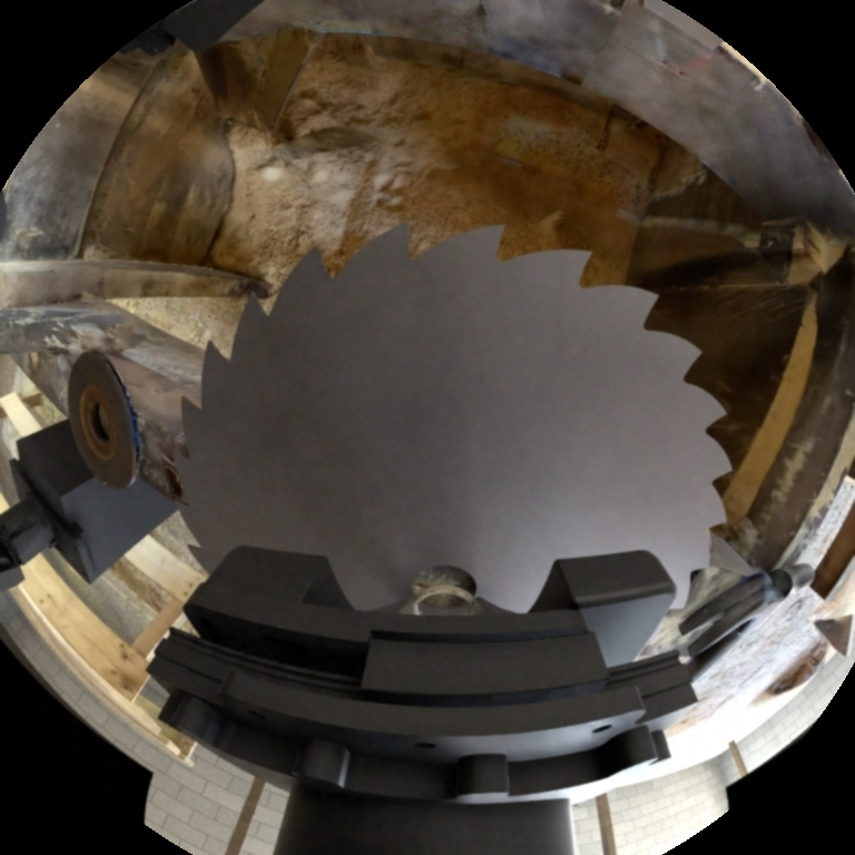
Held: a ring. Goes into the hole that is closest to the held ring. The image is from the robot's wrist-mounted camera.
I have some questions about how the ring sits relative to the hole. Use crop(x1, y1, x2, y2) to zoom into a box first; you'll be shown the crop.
crop(390, 530, 520, 660)
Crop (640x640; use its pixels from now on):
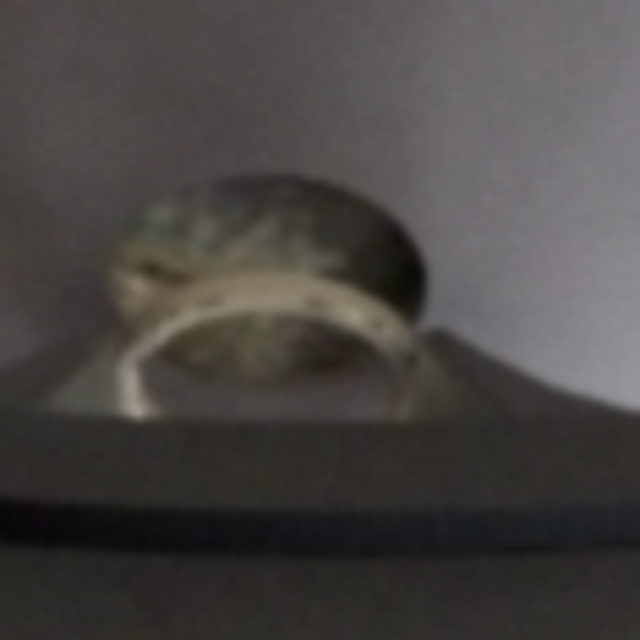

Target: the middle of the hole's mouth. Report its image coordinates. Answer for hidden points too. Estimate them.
(268, 290)

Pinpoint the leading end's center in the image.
(267, 372)

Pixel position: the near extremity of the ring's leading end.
(274, 271)

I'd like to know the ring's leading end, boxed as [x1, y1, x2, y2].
[113, 271, 423, 459]

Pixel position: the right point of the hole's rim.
(429, 295)

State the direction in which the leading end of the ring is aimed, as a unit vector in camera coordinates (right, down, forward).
[0.06, -0.35, 0.94]

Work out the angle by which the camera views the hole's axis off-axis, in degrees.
45

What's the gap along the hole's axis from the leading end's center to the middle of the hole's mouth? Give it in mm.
2.5 mm

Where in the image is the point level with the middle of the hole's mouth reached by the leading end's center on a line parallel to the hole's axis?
(268, 353)

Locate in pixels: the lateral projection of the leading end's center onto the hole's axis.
(267, 308)

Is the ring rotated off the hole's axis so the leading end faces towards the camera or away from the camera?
Towards

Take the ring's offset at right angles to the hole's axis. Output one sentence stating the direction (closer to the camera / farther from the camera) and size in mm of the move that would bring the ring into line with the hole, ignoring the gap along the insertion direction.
Move it 9.3 mm closer to the camera.
